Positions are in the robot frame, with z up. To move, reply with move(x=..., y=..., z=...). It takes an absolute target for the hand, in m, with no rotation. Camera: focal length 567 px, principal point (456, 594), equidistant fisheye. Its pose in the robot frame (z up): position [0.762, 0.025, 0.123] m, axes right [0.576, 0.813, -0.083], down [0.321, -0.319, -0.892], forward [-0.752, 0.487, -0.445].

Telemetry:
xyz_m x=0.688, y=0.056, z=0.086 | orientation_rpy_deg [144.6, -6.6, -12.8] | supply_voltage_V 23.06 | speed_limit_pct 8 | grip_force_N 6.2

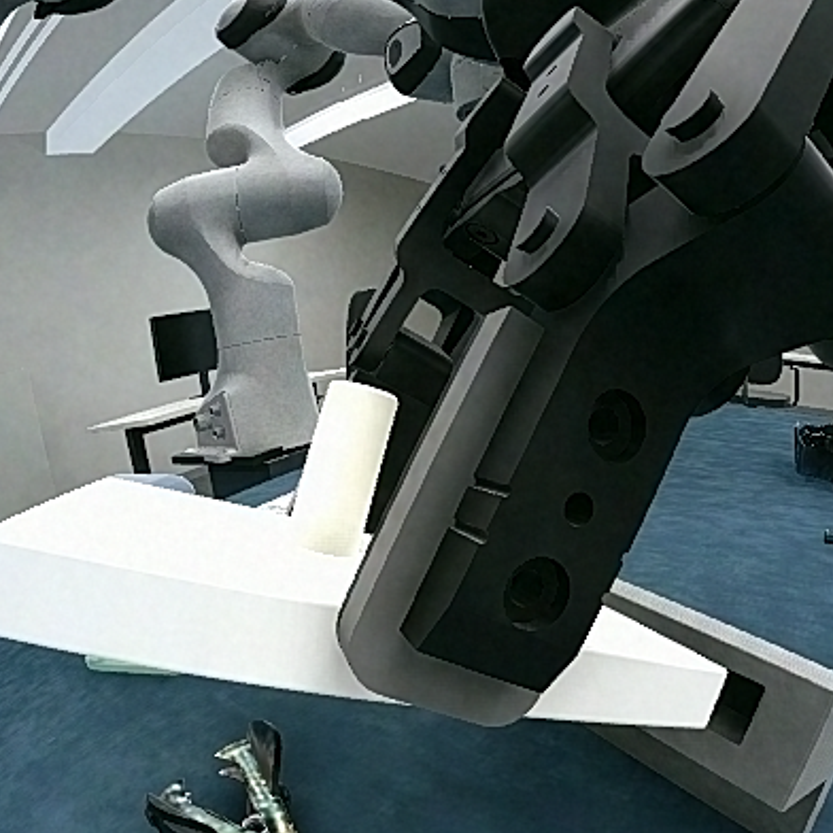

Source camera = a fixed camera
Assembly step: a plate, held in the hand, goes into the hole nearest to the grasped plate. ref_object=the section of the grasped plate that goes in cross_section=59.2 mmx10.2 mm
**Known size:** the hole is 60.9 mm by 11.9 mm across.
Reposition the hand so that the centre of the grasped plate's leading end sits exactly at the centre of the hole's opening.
move(x=0.688, y=0.061, z=0.080)
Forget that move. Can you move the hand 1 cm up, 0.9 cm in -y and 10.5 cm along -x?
move(x=0.583, y=0.047, z=0.096)
